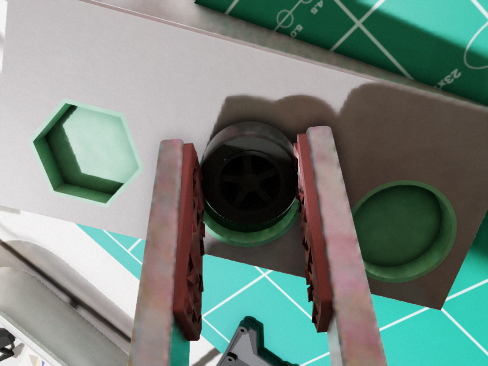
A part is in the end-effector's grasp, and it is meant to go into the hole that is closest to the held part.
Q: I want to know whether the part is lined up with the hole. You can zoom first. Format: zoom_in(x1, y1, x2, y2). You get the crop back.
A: zoom_in(60, 30, 360, 330)
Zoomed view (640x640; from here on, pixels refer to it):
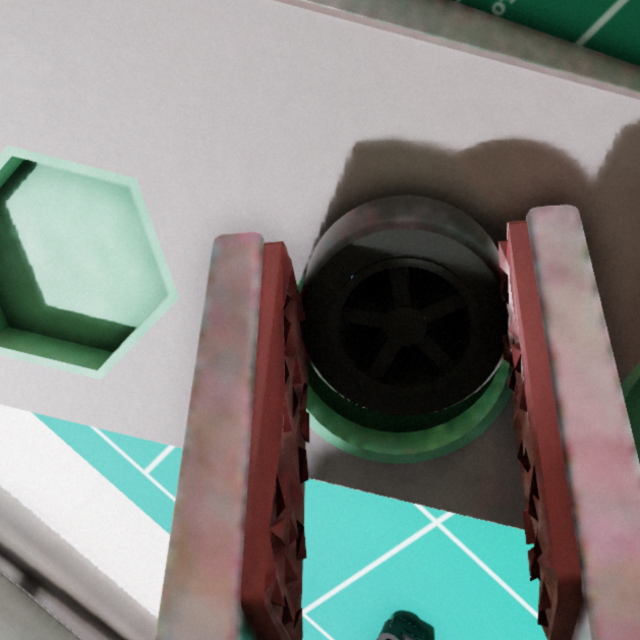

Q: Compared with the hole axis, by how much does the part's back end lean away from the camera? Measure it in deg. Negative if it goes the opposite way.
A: 6.8

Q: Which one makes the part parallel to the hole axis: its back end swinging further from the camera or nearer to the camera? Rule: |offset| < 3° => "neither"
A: Nearer

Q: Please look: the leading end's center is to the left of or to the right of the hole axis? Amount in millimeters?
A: 0.7 mm right

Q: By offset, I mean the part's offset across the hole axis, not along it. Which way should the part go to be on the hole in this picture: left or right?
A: left

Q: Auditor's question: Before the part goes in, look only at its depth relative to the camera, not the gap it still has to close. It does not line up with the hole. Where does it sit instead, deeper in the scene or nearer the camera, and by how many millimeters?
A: Nearer the camera, 9.4 mm

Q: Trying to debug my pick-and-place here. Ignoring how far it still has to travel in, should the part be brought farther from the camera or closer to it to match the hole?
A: Farther
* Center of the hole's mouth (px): x=398, y=352
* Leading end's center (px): x=405, y=288
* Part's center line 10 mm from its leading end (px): x=405, y=322
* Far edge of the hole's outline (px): x=396, y=454
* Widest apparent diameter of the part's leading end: 199 px
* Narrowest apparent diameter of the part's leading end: 183 px
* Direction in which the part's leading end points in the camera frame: [0.02, -0.42, 0.91]
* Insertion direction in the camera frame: [0.02, -0.31, 0.95]
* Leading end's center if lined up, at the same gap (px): x=398, y=360
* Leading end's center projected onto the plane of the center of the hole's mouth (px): x=406, y=282
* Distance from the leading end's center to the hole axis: 9.4 mm
